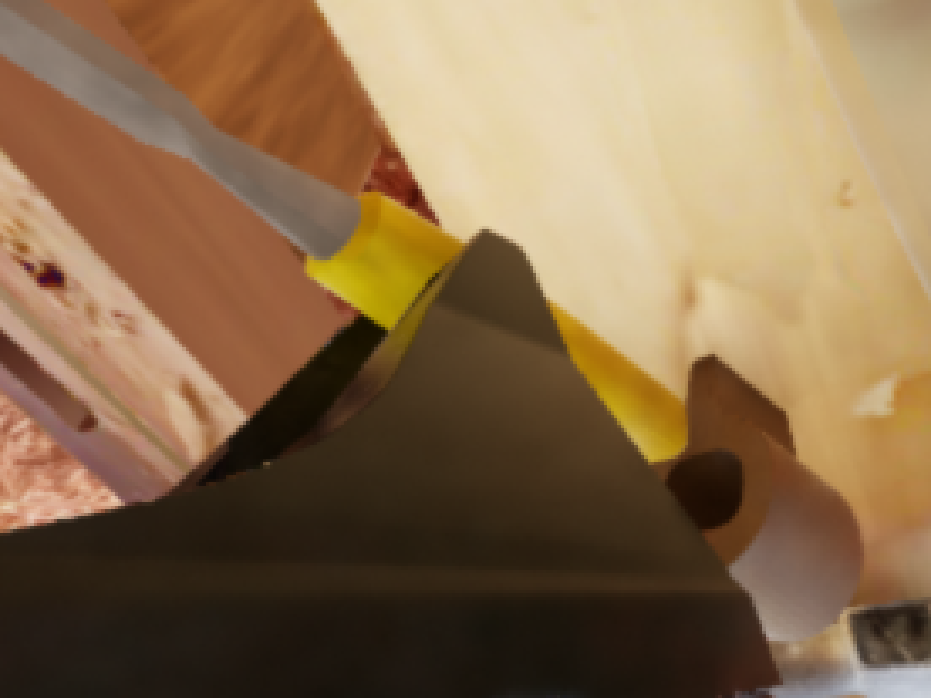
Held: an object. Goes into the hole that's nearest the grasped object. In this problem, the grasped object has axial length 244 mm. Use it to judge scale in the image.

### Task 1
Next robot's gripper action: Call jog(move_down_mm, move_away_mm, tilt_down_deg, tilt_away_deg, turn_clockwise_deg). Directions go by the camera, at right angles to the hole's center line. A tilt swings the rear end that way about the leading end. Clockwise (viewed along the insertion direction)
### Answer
jog(5.4, -9.2, -3, 15, 0)
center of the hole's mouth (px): (701, 491)
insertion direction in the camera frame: [0.73, 0.60, 0.31]
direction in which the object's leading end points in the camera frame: [0.64, 0.53, 0.56]
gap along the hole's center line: 12.9 mm
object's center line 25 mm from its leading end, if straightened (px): (594, 387)
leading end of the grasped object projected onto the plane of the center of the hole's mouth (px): (690, 458)
